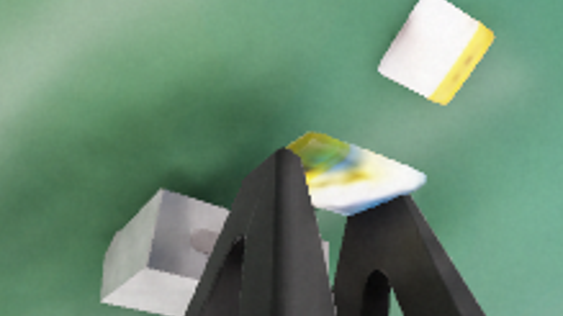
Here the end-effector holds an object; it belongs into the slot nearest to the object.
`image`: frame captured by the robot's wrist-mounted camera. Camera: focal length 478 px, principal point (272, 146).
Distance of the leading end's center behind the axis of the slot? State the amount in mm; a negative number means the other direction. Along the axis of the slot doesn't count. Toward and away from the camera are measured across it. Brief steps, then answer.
Leading end at (301, 196), slot at (243, 252)
Gap along the axis ≈ 20.5 mm
Pushed straight in, it lands at (249, 228)
Its miss has a component of 17.1 px away from the viewer
Scale that way ≈ 3.71 px/mm
Offset = 17.1 / 3.71 = 4.6 mm
=> 4.6
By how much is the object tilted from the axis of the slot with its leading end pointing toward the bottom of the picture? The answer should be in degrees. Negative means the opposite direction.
-3
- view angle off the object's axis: 37 degrees
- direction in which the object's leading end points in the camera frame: [-0.49, 0.37, 0.79]
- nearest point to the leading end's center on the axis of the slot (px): (296, 222)
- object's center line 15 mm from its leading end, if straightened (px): (350, 164)
